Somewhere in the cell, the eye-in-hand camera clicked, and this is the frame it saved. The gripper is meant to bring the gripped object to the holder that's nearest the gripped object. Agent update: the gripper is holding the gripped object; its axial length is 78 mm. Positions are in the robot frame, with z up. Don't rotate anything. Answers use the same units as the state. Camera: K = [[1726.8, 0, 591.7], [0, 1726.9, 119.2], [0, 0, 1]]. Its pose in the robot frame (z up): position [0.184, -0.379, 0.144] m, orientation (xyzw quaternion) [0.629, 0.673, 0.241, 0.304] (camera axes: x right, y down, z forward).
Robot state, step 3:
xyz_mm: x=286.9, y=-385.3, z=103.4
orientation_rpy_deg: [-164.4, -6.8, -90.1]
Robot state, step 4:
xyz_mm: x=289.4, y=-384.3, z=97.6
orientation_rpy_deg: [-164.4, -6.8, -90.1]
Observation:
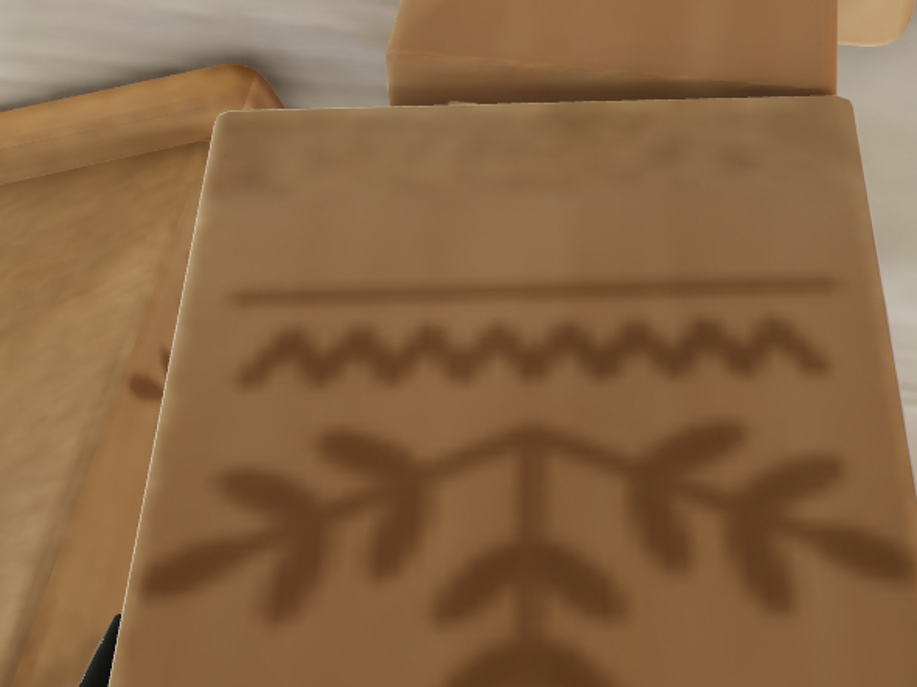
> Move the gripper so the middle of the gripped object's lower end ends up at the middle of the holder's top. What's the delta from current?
x=-4.0, y=3.5, z=-4.5
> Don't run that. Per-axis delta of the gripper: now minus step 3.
x=2.5, y=1.0, z=-5.8
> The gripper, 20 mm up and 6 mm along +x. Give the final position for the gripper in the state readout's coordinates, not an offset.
x=295.4, y=-384.3, z=117.6
